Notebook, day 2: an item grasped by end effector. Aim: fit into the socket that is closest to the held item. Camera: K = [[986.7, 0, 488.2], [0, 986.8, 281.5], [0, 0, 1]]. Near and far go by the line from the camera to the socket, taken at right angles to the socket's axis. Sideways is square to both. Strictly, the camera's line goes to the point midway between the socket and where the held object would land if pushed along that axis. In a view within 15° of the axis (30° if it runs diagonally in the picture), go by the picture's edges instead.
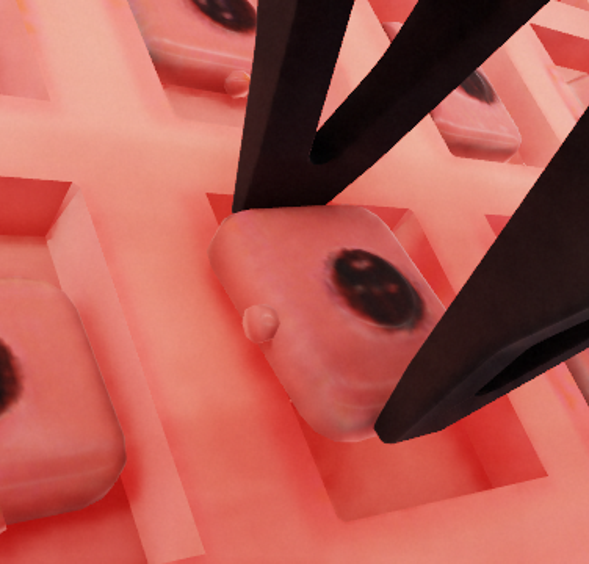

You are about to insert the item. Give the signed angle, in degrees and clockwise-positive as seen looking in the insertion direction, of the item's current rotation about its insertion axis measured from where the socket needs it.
-7°
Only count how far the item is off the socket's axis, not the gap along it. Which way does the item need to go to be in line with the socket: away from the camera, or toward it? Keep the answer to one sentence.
It needs to go away from the camera.
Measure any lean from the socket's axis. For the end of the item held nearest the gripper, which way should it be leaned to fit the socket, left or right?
right
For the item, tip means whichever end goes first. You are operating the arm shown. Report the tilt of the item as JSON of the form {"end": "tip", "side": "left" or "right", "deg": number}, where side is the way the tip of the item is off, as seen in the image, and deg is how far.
{"end": "tip", "side": "right", "deg": 5}
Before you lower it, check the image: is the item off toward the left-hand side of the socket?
Yes
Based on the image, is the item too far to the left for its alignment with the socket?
Yes
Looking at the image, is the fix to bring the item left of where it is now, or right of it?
The fix is to bring it right.
